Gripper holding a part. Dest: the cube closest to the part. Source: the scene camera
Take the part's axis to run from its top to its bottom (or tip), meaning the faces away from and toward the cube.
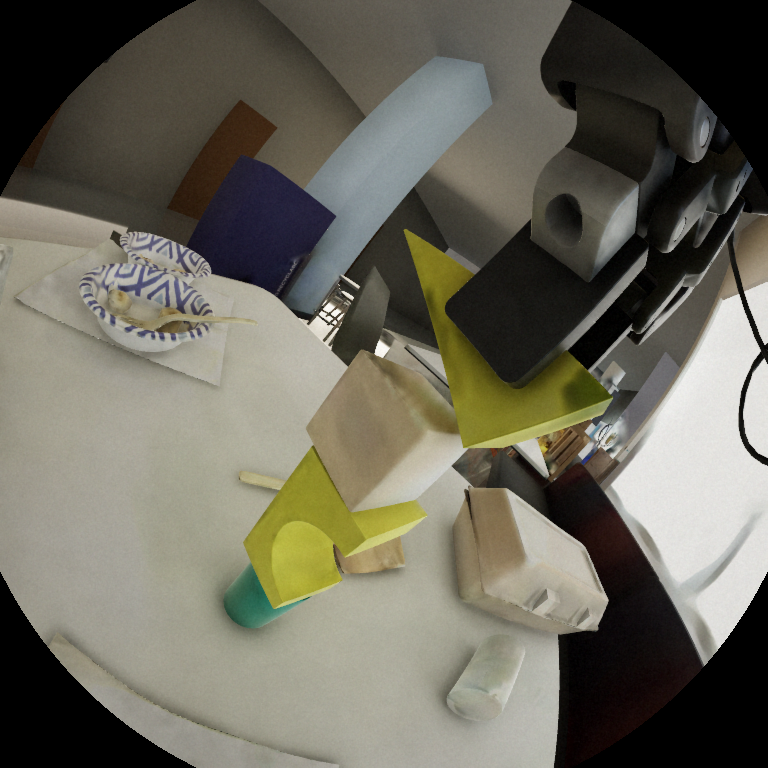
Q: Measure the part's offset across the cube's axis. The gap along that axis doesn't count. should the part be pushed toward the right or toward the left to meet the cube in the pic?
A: toward the right
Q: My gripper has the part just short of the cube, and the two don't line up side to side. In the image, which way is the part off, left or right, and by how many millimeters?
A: Left, 3 mm
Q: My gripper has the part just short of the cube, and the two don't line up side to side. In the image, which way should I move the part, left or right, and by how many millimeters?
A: Right, 3 mm
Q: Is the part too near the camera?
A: No
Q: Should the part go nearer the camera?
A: Yes
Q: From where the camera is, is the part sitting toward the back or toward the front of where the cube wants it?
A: back
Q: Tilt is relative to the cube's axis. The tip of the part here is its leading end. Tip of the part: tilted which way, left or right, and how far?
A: 25.0° to the left
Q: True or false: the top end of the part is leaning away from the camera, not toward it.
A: False
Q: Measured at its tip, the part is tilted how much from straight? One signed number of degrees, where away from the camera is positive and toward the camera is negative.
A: +15.9°
